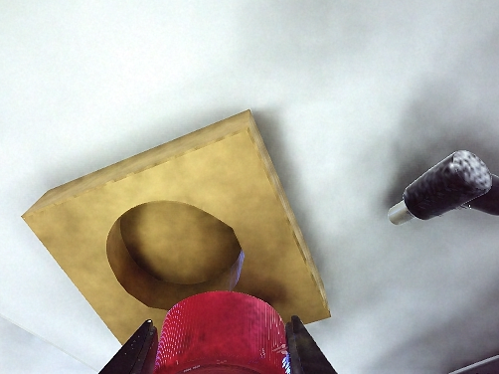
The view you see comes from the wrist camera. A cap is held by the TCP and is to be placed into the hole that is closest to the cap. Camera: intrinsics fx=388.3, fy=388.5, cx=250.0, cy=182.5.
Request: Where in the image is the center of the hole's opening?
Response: (175, 260)

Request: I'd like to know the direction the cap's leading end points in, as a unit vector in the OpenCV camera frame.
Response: [0.00, -0.55, 0.83]

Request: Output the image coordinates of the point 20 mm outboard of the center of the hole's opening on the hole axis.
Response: (157, 319)

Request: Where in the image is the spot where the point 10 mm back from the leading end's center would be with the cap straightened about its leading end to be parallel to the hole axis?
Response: (224, 363)

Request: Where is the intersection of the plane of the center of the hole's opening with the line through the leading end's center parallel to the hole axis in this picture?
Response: (228, 312)

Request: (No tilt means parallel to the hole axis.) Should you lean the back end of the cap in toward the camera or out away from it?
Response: toward

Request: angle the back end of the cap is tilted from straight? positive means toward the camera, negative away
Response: -7°

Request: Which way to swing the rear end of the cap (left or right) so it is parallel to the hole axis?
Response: left

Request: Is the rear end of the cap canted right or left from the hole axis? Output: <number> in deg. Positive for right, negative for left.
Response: 2

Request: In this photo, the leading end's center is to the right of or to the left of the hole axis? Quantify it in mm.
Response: 16.6 mm right

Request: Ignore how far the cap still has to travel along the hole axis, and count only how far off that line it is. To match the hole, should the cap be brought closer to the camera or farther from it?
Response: Closer

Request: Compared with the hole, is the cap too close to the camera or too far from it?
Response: Too far
